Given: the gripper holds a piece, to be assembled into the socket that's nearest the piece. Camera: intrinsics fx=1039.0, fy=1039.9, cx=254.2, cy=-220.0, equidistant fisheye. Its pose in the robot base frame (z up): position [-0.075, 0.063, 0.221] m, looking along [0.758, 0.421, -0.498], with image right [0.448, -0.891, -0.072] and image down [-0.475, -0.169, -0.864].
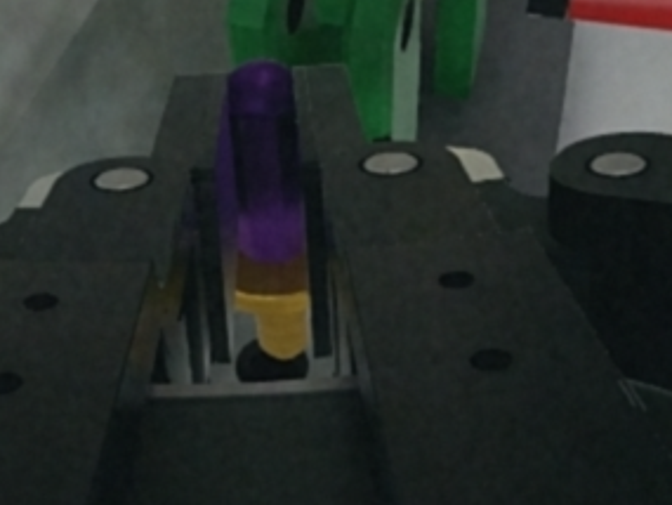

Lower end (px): (285, 348)
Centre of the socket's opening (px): (271, 365)
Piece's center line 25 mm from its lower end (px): (275, 247)
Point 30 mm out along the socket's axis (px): (259, 275)
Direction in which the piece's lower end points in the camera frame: [0.07, 0.92, 0.38]
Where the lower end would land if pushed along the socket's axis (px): (289, 387)
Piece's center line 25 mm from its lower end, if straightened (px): (276, 265)
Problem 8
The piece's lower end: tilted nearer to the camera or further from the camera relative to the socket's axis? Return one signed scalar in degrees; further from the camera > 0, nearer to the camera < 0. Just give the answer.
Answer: -8
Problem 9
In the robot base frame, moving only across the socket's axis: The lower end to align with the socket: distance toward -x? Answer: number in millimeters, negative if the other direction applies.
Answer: -2.7
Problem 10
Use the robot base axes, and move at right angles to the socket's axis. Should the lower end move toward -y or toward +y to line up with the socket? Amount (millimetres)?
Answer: 4.6 mm +y
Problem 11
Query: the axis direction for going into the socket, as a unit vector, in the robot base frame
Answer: [0.00, 0.00, -1.00]
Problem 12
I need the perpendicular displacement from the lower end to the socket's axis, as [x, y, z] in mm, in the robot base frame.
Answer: [2.7, 4.6, 0.0]
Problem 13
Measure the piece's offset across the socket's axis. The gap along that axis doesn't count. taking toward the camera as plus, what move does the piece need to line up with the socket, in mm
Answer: -4.7 mm
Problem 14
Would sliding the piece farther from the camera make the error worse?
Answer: No
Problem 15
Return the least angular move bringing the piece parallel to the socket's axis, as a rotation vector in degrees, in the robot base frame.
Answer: [3, -7, 0]
